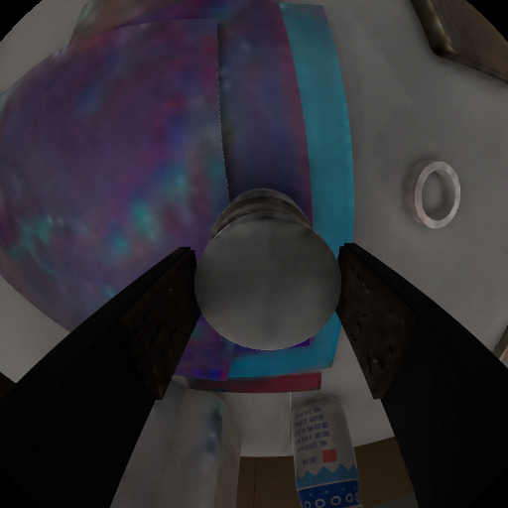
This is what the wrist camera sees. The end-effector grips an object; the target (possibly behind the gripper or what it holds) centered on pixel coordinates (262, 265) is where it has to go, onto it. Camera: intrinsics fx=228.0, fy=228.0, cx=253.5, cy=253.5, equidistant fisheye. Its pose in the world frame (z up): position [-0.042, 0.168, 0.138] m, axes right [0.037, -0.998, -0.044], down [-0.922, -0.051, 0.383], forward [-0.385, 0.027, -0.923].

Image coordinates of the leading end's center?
(267, 275)

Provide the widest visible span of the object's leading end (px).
126 px

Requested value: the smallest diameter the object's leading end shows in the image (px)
116 px

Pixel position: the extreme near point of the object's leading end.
(267, 210)

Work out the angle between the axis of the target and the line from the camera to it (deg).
25 degrees

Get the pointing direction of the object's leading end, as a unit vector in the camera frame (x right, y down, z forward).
[0.05, -0.31, 0.95]

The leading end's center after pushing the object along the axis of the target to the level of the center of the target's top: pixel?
(267, 270)

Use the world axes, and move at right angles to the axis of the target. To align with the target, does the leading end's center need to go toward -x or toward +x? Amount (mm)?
+x, 2.1 mm

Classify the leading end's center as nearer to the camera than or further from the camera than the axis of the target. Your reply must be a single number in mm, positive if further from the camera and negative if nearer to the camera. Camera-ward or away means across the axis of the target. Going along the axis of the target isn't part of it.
+2.2

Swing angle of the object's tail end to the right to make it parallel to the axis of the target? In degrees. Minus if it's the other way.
+1

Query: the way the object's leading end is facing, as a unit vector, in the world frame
[-0.08, -0.01, -1.00]

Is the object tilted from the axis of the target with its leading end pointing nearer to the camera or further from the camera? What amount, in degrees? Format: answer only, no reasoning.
Further, 4 degrees

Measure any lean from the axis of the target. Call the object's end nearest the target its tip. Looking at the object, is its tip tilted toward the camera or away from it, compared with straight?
away

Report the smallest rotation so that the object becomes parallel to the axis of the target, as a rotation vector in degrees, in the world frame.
[1, -4, 0]
